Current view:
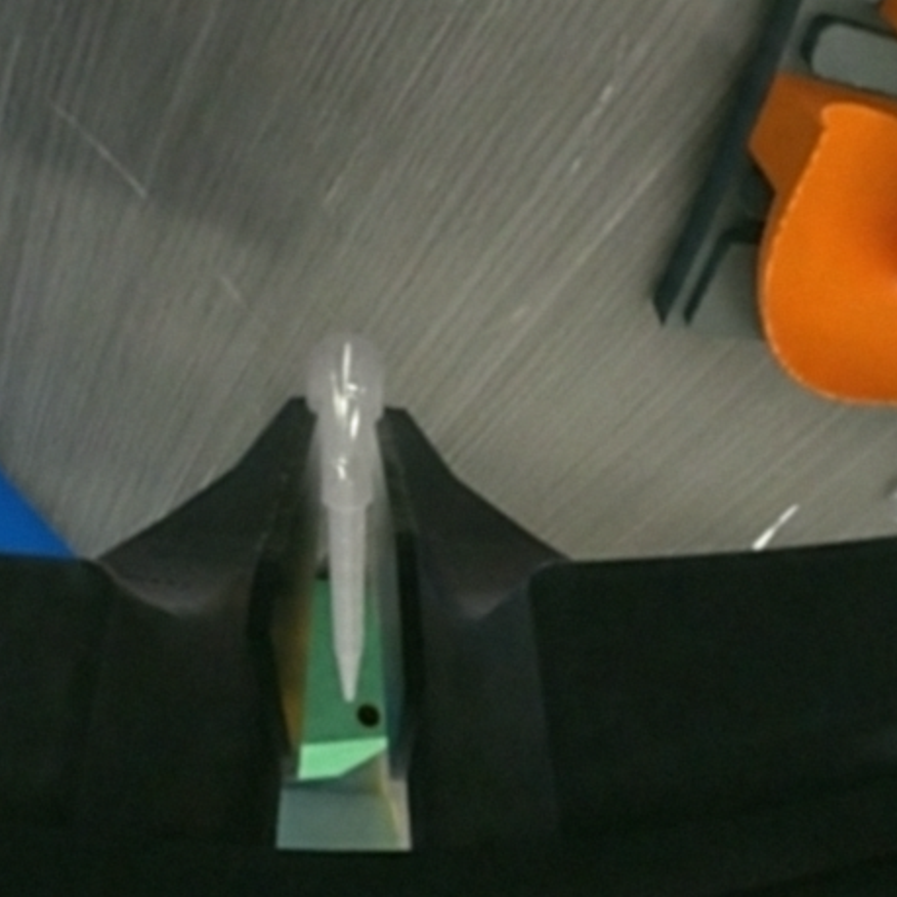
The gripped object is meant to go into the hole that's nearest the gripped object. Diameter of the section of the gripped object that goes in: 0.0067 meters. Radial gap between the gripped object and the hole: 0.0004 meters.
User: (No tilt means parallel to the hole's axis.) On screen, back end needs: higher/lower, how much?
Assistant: Lower, 15°
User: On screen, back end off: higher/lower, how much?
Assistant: Higher, 15°
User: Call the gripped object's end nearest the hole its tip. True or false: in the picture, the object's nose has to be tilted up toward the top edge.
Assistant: True
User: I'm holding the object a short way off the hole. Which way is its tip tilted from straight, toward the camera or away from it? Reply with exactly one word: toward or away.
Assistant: away
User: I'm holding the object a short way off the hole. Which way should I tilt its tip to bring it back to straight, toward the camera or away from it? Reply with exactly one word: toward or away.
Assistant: toward
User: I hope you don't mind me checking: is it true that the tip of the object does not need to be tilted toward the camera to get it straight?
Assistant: No
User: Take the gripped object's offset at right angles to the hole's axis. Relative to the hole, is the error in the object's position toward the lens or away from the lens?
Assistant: Toward the lens
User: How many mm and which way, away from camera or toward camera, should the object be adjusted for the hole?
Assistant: 3 mm away from the camera.
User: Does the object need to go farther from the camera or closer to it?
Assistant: Farther from the camera, by 3 mm.
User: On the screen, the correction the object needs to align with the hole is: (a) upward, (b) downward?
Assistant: (b) downward
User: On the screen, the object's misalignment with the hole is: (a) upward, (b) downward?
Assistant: (a) upward
